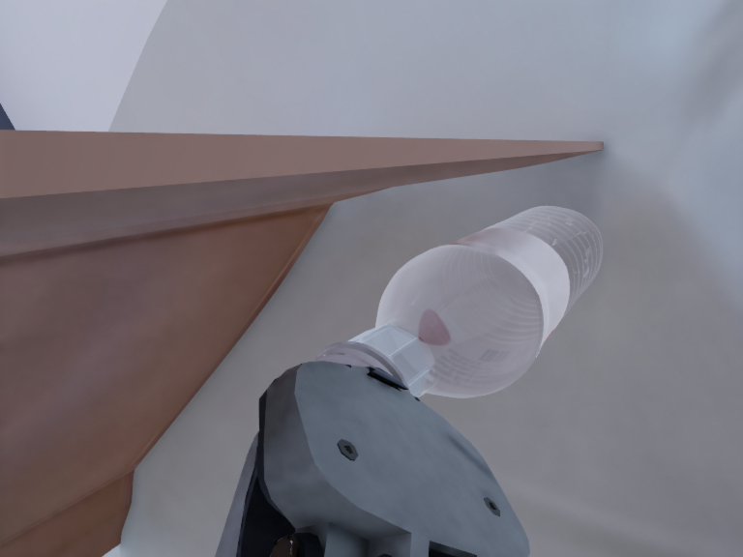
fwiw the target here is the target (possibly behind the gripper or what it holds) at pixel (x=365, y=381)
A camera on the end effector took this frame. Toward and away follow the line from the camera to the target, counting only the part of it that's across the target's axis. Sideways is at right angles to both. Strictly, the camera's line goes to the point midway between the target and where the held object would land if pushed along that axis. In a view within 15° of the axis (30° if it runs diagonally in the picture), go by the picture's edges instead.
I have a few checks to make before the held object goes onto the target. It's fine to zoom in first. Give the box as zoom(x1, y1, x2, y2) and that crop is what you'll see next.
zoom(250, 300, 430, 480)
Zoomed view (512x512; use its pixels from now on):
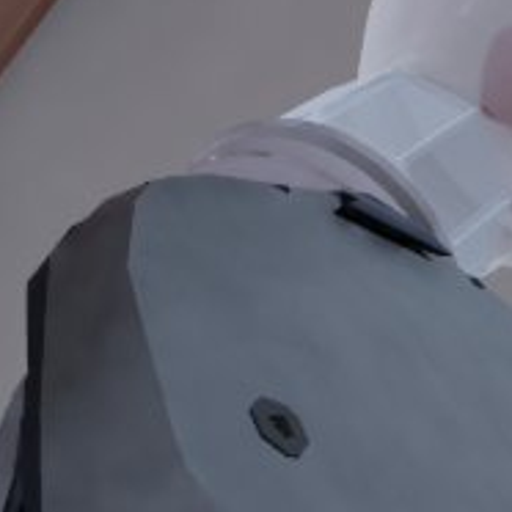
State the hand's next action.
Tilt the held object's tail end 8° up in the image, pivoting on its leading end. Shift the held object 1.9 mm up in the image and 1.5 mm towards the camera. Then slide it straight on.
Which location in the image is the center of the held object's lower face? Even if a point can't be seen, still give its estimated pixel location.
(314,264)
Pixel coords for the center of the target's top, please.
(329,232)
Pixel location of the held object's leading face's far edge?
(221,329)
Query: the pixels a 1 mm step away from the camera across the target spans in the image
7.1
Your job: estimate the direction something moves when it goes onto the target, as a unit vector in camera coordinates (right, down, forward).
[0.54, -0.21, 0.82]
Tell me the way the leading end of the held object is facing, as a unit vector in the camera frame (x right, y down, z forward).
[0.45, -0.30, 0.84]
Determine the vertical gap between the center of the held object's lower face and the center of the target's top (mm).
3.1
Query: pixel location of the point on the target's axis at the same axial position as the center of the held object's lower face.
(312,243)
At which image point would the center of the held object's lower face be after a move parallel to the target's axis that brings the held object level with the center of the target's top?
(330,253)
